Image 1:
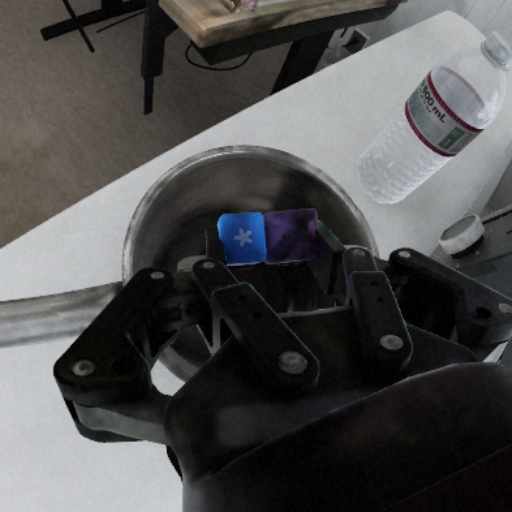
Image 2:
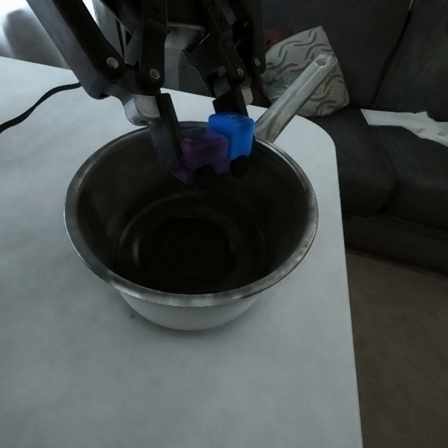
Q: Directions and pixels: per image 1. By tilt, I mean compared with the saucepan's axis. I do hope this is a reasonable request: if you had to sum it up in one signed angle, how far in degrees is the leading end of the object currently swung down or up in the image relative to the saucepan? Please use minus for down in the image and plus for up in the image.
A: +11°
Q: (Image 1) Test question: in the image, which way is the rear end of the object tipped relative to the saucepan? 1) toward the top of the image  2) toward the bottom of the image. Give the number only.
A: 2
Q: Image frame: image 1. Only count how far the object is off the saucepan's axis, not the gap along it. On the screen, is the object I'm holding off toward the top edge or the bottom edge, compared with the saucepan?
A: top
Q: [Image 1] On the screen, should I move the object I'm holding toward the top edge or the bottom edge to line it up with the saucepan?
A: bottom
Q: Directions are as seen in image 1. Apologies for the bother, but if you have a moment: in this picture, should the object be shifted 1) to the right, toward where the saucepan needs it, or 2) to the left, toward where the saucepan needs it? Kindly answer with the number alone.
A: 1
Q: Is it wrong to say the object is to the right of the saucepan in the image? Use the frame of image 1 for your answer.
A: Yes
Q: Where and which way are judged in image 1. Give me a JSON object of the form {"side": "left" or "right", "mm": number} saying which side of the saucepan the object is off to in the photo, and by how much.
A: {"side": "left", "mm": 6}
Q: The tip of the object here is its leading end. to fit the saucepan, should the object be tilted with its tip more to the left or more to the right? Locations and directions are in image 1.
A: left
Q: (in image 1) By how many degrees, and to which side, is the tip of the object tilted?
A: 8° to the right
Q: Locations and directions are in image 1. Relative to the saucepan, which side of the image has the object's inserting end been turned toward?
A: Right
